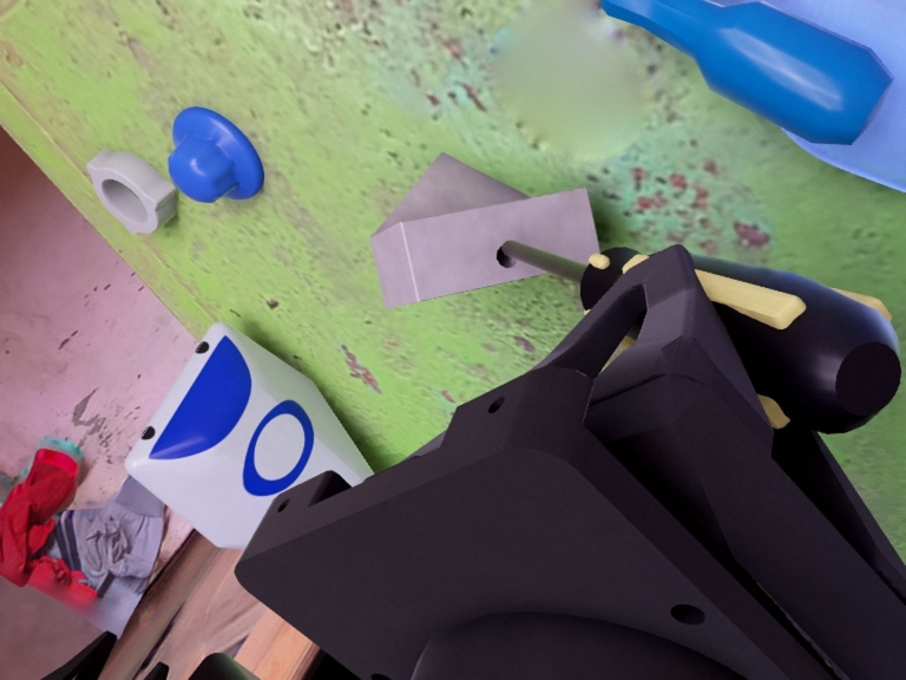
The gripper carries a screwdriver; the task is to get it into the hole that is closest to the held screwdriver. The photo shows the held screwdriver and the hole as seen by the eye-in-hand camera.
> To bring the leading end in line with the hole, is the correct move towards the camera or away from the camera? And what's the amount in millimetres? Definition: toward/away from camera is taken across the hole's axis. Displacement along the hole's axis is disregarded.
away, 3.5 mm
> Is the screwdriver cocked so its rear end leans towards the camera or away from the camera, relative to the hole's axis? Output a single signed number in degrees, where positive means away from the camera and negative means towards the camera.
-9
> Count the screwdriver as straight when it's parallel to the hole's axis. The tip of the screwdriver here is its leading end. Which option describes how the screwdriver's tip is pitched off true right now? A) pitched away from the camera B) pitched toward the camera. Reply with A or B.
A
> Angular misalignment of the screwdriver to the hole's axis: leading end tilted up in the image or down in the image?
up
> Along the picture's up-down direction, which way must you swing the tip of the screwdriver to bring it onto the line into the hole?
Downward
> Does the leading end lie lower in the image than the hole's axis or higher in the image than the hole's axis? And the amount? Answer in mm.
higher, 4.5 mm
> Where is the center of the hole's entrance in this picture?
(507, 256)
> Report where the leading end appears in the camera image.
(501, 245)
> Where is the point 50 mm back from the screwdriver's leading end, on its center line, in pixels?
(549, 262)
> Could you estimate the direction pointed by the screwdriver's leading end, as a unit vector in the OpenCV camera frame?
[-0.24, -0.21, 0.95]
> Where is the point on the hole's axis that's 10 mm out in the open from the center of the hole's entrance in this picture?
(518, 253)
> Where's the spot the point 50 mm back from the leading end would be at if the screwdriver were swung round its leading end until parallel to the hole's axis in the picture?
(563, 225)
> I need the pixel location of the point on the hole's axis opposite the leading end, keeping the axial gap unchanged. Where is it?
(513, 254)
